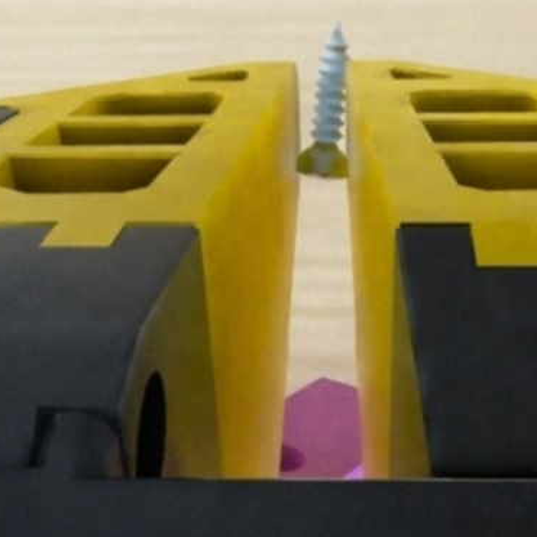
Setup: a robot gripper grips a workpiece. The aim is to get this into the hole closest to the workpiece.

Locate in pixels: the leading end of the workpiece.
(321,176)
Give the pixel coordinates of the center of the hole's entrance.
(272,456)
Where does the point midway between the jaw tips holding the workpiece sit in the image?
(323,114)
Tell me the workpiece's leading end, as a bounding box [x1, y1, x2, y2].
[288, 169, 355, 183]
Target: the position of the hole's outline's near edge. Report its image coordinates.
(270,471)
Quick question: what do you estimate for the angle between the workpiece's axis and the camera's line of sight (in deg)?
79 degrees
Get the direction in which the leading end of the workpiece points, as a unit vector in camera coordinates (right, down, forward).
[-0.11, 0.98, 0.17]
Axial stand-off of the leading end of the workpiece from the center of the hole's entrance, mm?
34 mm
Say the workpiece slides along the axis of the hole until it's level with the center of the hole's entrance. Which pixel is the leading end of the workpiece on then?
(284,476)
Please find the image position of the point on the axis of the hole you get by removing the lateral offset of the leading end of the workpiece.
(308,166)
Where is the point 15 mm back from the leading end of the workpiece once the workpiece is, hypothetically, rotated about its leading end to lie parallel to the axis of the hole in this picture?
(339,34)
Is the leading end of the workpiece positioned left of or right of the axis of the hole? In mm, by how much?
right, 2 mm
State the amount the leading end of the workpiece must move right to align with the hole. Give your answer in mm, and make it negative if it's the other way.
-2
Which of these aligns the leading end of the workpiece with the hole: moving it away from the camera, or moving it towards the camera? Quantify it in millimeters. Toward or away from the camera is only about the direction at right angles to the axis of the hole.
away, 5 mm
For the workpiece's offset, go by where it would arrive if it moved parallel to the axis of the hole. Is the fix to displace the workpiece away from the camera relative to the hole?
Yes
